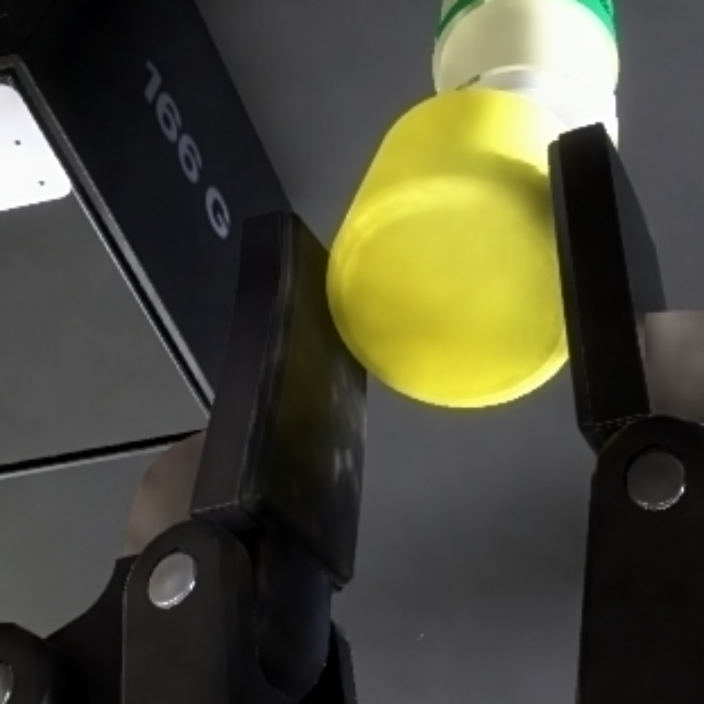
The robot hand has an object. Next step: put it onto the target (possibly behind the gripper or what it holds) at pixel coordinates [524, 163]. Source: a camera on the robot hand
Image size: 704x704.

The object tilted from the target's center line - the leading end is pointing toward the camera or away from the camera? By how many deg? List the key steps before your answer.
If it were straight, the object would be seen about 38° from end-on
It's seen about 26° from end-on
Its tail end leans 38 - 26 = 12° toward the camera, so its leading end points away from the camera
=> Away, 12°
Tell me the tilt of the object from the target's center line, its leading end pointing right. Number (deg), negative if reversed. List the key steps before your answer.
Leading end at [482, 193]
20 mm back along its center line: [463, 263]
If it were straight, that would be at [476, 293]
The difference has a component of 14.2 px left
At about 8.17 px/mm, that's 14.2 / 8.17 = 1.7 mm
Its tail end leans asin(1.7 / 20) = 5° that way, so its leading end points right
=> 5
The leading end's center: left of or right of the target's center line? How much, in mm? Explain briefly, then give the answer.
Leading end at [482, 193], target at [524, 163]
Gap along the axis ≈ 7.0 mm
Pushed straight on, it lands at [484, 162]
Its miss has a component of 40.6 px left
Scale that way ≈ 7.05 px/mm
Offset = 40.6 / 7.05 = 5.8 mm
=> Left, 5.8 mm
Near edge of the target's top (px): [527, 89]
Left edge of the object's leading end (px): [372, 185]
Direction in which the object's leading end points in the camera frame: [0.13, -0.35, 0.93]
